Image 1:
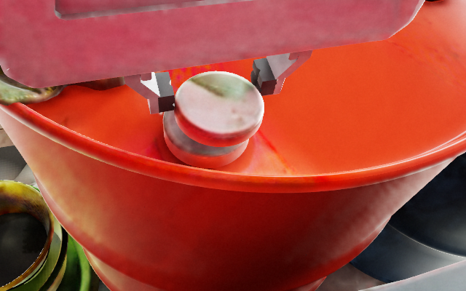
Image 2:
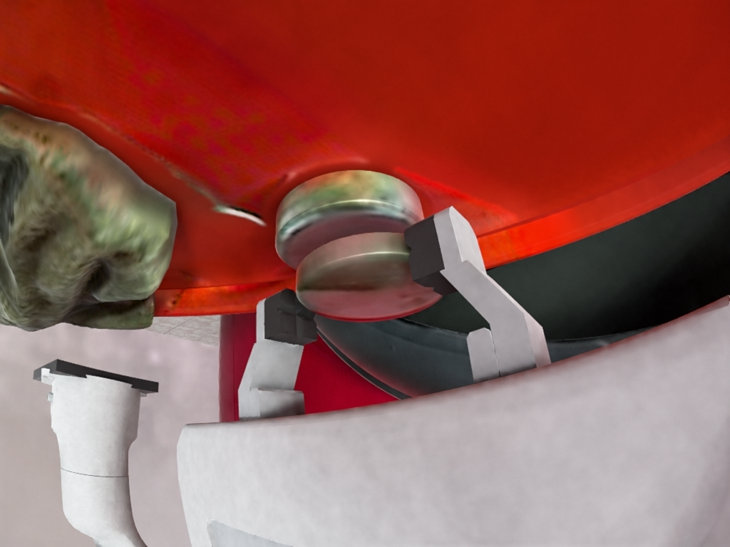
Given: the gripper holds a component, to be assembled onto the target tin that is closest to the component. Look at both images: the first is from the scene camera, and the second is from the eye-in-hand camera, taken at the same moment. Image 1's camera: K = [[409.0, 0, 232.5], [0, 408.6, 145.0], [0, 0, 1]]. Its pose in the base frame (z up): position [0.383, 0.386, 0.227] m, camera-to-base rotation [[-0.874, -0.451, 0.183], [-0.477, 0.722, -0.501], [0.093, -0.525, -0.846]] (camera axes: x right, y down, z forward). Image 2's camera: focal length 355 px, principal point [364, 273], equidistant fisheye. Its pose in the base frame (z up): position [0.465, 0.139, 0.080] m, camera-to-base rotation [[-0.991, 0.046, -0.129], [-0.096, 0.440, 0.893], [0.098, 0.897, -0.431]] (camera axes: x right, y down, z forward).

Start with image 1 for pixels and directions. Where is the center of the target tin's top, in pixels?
[207, 119]
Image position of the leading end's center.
[218, 111]
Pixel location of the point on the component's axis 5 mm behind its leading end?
[219, 106]
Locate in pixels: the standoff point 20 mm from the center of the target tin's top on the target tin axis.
[209, 99]
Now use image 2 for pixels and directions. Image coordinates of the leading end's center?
[372, 274]
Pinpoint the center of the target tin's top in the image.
[352, 248]
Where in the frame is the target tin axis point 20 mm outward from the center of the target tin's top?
[356, 298]
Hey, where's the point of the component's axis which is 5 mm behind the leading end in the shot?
[373, 286]
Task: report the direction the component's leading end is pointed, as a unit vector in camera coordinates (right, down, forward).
[-0.07, -0.88, 0.47]
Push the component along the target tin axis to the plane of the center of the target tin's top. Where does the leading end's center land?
[369, 246]
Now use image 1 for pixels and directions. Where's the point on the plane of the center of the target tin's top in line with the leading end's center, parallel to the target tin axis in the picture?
[217, 122]
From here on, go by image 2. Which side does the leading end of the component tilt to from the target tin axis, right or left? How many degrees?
1° right
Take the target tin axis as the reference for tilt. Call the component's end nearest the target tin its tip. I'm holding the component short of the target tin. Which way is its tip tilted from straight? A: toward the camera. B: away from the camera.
B
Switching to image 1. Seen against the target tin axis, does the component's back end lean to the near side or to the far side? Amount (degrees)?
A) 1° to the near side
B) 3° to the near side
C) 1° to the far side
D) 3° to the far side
D
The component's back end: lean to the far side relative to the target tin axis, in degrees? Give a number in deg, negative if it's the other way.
3
